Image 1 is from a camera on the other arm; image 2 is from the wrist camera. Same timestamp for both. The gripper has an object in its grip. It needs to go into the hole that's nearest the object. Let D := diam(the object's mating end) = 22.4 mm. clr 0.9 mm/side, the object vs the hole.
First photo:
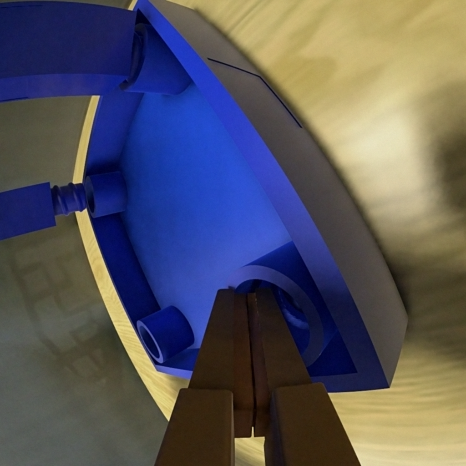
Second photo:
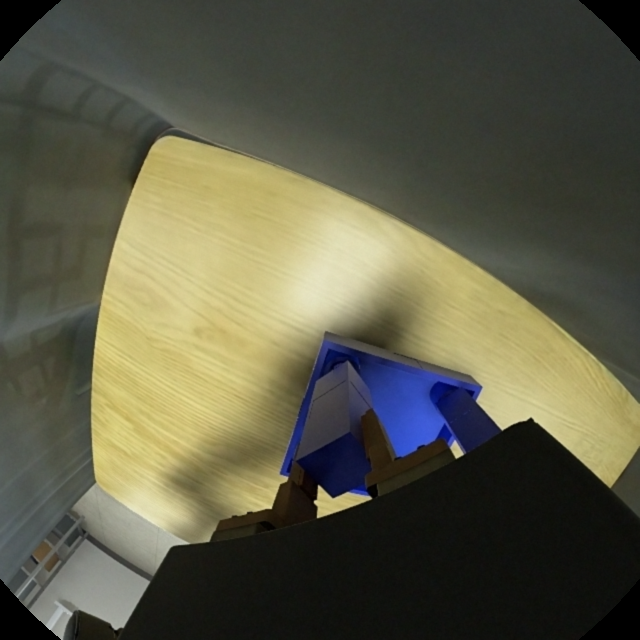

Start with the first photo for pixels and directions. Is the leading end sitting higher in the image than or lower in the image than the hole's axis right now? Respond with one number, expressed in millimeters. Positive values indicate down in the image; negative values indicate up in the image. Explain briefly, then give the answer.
Leading end at (83, 196), hole at (90, 197)
Gap along the axis ≈ 4.7 mm
Pushed straight in, it lands at (89, 195)
Its miss has a component of 2.2 px up in the image
Scale that way ≈ 1.34 px/mm
Offset = 2.2 / 1.34 = 1.6 mm
=> -1.6

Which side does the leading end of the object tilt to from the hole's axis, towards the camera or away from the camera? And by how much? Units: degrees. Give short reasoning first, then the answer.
If it were straight, the object would be seen about 79° from end-on
It's seen about 81° from end-on
Its rear end leans 81 - 79 = 2° away from the camera, so its leading end points towards the camera
=> Towards, 2°
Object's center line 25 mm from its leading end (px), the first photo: (52, 202)
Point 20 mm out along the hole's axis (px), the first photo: (65, 202)
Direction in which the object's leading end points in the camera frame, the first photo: [0.71, -0.22, 0.67]
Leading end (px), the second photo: (342, 374)
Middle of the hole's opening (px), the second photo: (342, 373)
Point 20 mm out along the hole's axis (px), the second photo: (342, 383)
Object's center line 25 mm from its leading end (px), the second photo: (342, 385)
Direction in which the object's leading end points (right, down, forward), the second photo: [0.08, -0.17, 0.98]
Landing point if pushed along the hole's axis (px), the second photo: (342, 372)

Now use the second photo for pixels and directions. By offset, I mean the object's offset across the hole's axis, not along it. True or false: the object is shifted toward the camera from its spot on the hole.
True

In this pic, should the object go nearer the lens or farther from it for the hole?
Farther
